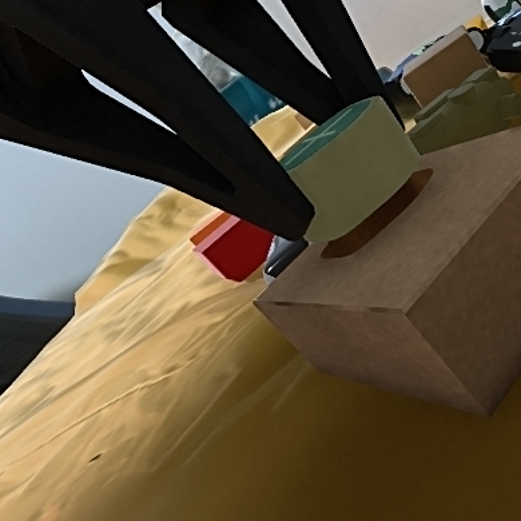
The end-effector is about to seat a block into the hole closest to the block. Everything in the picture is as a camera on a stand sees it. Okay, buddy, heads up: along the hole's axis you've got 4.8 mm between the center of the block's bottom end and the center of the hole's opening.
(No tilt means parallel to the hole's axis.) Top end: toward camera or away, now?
toward
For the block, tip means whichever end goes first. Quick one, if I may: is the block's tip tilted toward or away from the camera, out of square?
Away
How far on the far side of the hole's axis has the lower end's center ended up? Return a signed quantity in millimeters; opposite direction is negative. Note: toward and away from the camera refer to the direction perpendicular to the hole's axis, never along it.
-1
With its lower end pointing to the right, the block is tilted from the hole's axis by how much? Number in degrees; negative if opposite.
-1.9
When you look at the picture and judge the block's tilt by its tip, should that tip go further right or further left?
The tip should go further right.
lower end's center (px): (364, 197)
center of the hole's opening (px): (377, 212)
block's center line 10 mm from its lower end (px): (337, 160)
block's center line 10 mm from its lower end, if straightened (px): (335, 161)
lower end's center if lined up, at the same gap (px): (364, 195)
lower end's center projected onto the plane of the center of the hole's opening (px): (377, 213)
